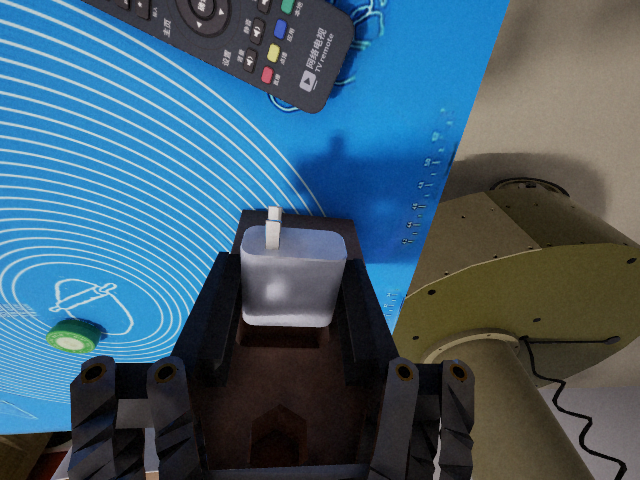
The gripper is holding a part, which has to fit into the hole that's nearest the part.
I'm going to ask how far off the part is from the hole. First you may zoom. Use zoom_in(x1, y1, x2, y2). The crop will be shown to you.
zoom_in(190, 170, 410, 390)
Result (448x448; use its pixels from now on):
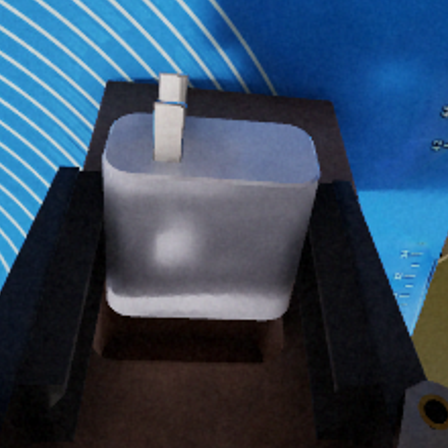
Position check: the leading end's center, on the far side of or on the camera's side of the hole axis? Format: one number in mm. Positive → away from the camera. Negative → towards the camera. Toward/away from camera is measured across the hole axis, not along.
10
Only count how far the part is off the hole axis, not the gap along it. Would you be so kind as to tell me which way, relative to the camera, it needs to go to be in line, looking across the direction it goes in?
Toward the camera
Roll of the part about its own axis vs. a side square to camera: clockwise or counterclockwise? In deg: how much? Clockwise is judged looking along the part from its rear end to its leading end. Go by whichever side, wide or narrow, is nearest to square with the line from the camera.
counterclockwise, 3°
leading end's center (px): (200, 280)
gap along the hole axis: 2 mm
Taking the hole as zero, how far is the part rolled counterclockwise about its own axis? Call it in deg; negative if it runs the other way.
0
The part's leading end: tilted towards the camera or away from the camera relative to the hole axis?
towards
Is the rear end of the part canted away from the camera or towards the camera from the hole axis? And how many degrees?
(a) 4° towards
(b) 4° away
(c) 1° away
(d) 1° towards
b
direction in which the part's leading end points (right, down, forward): [-0.13, 0.82, 0.56]
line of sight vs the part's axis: 42°
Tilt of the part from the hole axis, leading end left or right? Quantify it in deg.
right, 1°
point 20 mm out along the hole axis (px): (196, 267)
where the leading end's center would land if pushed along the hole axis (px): (199, 285)
